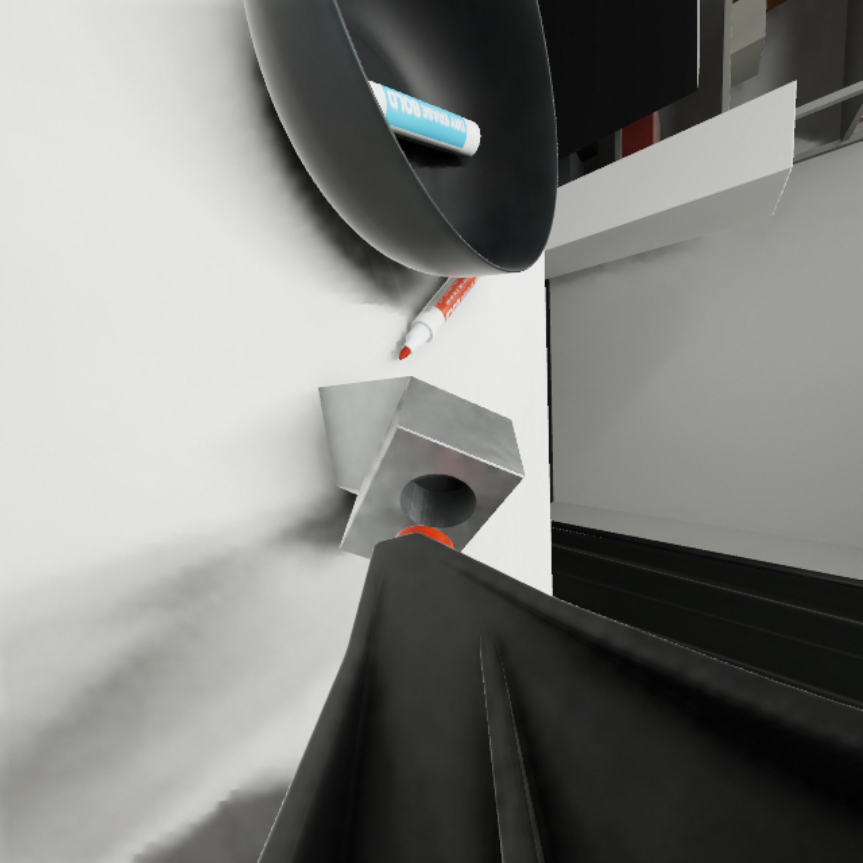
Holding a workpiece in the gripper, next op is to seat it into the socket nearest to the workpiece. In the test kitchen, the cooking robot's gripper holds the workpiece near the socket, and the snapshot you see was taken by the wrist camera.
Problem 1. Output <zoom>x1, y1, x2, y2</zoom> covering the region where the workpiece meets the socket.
<zoom>320, 430, 500, 610</zoom>
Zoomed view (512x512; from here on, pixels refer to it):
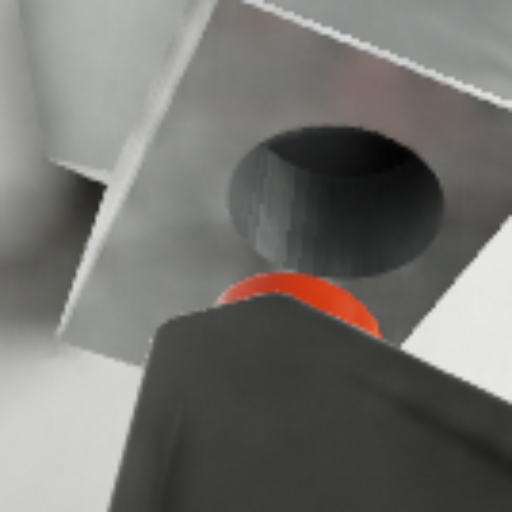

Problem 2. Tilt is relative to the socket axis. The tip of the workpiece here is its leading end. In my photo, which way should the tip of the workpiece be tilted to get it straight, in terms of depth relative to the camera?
Toward the camera

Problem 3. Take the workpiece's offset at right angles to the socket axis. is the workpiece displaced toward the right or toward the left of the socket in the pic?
toward the left

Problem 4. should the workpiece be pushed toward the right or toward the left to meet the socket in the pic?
toward the right

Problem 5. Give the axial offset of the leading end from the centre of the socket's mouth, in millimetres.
18 mm

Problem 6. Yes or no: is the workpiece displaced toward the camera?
Yes

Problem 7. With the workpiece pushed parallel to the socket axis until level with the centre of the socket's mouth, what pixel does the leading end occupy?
(310,197)

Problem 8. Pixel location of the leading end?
(296,332)

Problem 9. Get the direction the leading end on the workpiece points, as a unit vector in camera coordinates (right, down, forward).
[0.17, -0.51, 0.84]

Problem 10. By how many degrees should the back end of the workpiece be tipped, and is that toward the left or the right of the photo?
6°, toward the right.

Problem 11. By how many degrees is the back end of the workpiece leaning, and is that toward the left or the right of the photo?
6°, toward the left.

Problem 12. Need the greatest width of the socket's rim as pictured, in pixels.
218 px

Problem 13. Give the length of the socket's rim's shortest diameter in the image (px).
153 px

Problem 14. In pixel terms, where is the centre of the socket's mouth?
(335,207)

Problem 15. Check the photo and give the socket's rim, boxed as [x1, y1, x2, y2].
[226, 125, 444, 279]
